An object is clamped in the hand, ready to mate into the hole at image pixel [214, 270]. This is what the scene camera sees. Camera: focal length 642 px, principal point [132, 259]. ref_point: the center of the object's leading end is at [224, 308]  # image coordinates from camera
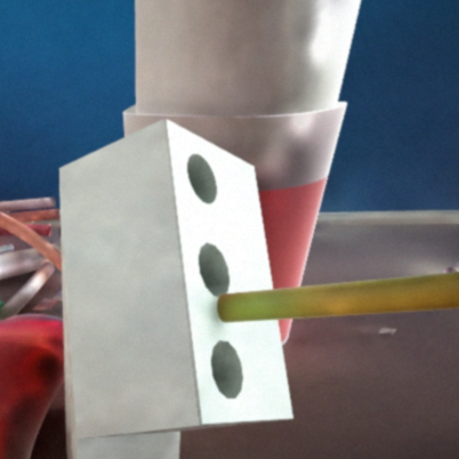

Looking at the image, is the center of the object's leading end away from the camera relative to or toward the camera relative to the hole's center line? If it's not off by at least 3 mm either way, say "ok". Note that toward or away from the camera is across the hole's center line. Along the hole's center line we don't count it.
ok
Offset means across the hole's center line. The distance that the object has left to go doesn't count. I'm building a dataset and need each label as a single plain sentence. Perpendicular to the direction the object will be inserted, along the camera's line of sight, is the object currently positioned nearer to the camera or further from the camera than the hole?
It is positioned nearer to the camera.
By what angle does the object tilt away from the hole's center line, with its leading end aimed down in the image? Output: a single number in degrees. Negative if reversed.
-8
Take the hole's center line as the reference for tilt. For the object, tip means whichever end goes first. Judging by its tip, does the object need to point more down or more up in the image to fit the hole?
down
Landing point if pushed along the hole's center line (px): [221, 309]
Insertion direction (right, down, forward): [-0.77, 0.25, 0.59]
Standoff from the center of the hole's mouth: 0.6 mm
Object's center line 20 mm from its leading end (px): [318, 300]
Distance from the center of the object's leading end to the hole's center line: 8.2 mm
